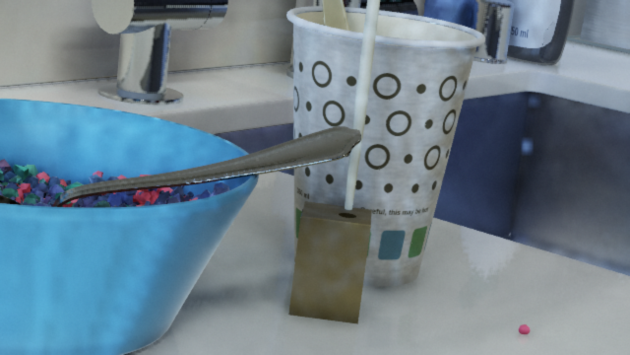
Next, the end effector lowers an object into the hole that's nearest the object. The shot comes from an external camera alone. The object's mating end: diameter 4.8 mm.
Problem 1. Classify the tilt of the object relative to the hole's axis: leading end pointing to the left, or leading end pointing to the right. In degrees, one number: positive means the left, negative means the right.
0
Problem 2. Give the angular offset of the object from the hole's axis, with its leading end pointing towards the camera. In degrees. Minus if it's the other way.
0
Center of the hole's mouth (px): [347, 215]
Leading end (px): [348, 209]
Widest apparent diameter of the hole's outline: 18 px
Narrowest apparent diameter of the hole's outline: 5 px
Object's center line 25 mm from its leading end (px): [355, 150]
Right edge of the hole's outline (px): [356, 216]
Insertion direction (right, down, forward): [-0.12, 0.97, 0.23]
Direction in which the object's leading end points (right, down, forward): [-0.11, 0.97, 0.23]
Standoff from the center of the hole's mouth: 2.2 mm
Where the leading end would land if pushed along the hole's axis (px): [347, 214]
